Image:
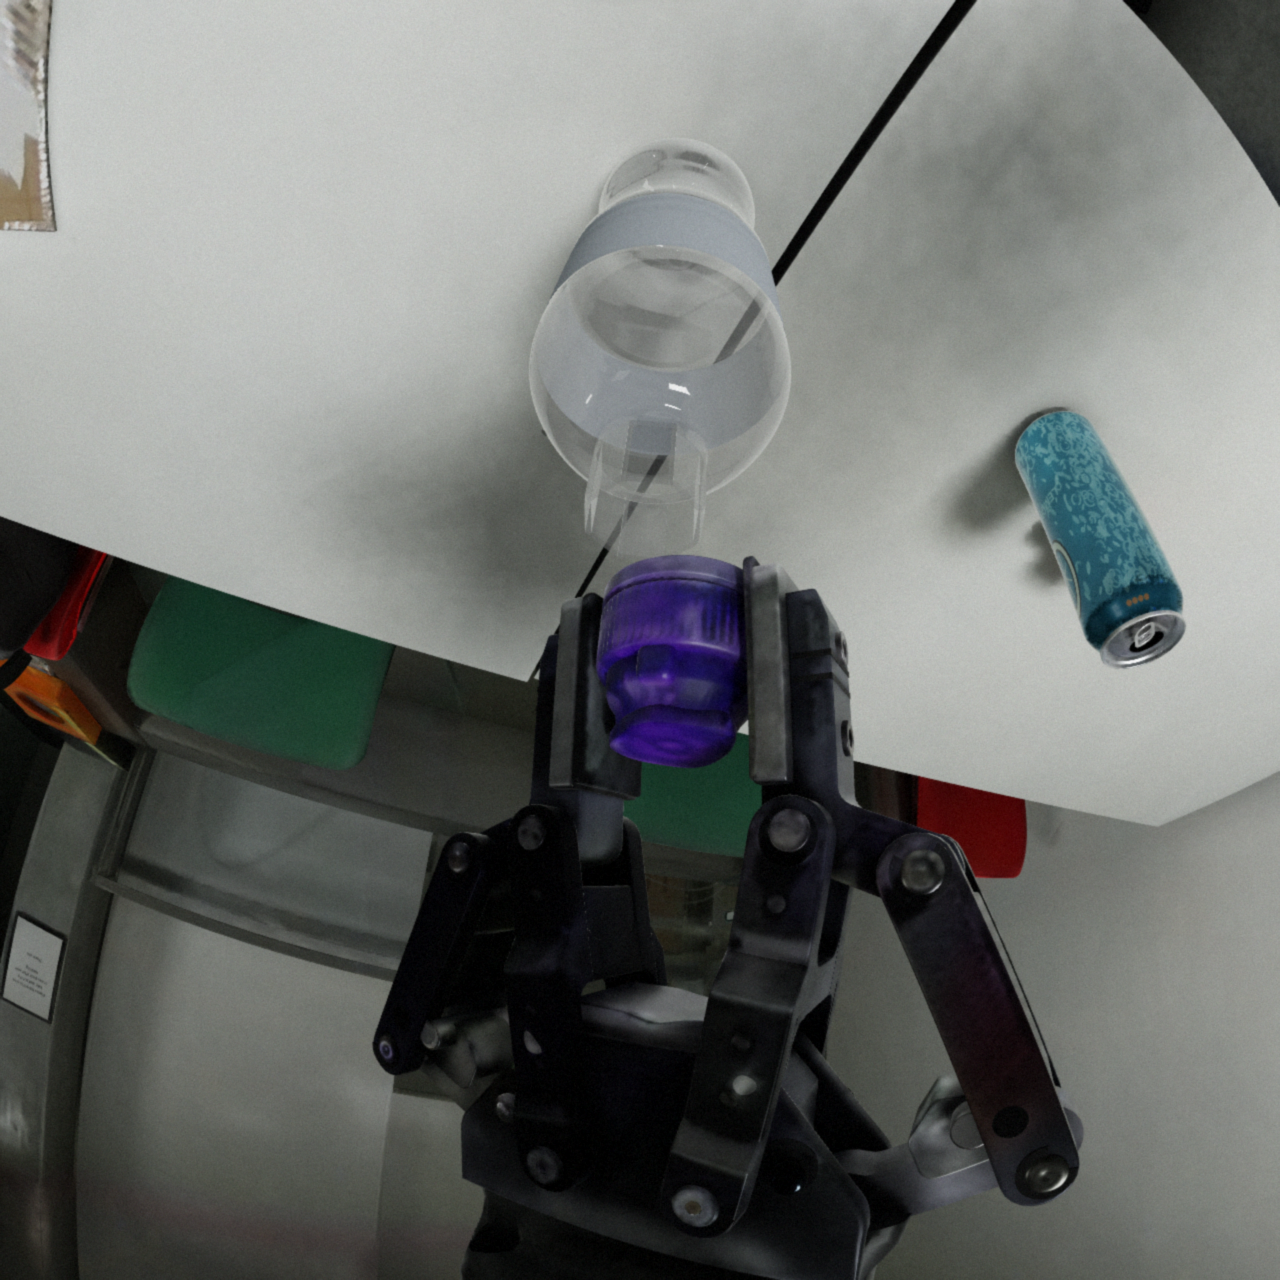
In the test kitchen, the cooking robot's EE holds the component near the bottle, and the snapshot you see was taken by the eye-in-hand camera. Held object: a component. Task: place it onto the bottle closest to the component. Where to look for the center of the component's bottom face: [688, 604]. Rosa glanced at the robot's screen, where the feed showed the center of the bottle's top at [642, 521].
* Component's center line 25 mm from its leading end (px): [678, 728]
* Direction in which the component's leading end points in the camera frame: [0.11, -0.88, 0.46]
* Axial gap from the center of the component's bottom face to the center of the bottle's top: 22 mm
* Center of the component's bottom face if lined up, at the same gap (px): [633, 603]
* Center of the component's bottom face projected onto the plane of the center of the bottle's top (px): [691, 522]
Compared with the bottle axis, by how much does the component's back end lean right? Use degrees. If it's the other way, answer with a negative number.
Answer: -2
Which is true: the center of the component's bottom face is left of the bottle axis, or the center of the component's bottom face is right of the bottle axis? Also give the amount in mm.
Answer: Right, 10 mm
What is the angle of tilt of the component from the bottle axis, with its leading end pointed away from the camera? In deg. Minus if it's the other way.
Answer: -5
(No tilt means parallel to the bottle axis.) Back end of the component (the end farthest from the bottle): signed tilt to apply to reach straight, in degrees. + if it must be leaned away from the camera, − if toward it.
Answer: -5°
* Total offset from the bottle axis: 10 mm
